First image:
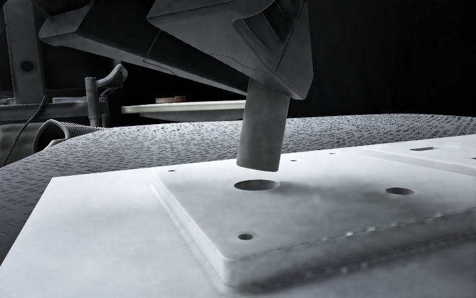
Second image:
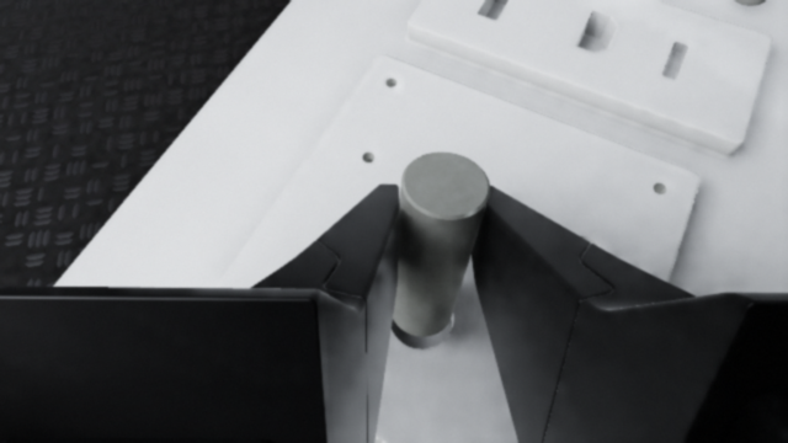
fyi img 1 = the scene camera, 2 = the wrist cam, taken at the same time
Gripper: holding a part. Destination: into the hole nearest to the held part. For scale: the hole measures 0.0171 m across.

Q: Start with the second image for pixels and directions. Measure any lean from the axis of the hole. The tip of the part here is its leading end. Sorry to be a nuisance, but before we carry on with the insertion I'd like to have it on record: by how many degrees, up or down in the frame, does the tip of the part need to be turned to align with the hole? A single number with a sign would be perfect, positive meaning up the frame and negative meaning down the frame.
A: +11°

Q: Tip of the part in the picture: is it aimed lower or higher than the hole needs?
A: lower

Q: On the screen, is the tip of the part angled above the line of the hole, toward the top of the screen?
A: No

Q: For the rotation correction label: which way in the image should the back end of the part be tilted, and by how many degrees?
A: Left, 5°

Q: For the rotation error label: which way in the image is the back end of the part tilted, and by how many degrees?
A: Right, 5°
